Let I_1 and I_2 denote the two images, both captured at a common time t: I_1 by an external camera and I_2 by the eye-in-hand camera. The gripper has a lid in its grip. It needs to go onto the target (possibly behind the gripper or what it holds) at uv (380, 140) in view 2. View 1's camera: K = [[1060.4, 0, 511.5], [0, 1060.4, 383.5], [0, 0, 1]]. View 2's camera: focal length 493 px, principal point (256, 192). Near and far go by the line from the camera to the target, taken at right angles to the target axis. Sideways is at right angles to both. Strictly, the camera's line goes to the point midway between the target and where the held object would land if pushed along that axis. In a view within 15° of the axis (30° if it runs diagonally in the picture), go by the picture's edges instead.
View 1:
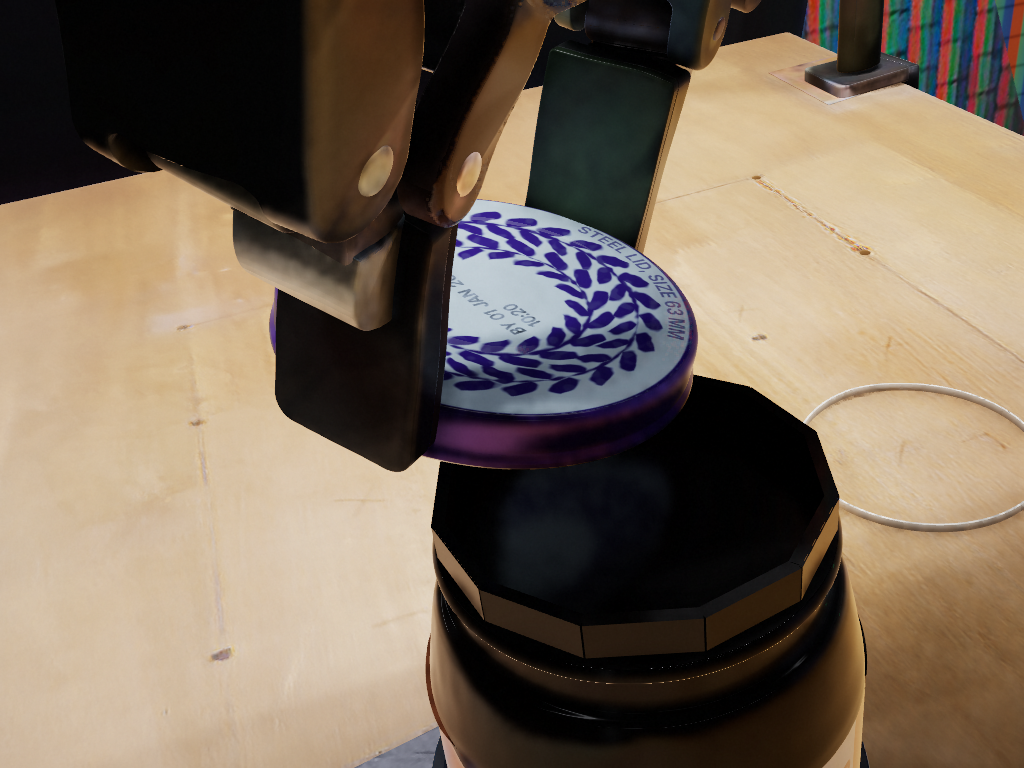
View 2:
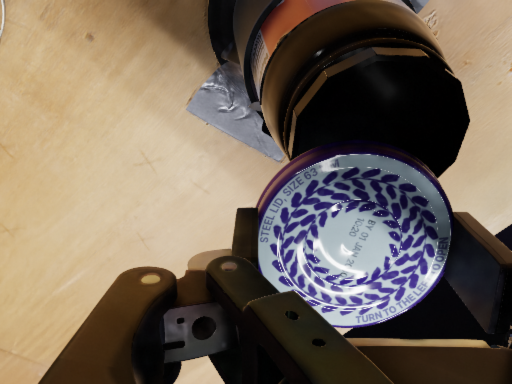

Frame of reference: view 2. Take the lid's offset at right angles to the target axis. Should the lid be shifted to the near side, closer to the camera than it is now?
Yes
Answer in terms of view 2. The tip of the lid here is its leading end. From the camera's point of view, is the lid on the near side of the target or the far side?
The far side.
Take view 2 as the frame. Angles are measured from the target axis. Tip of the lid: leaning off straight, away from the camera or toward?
Away
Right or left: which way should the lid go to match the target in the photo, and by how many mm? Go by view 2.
Right, 22.2 mm
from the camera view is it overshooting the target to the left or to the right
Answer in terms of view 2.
to the left
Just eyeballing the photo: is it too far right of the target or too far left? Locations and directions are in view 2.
It's too far left.
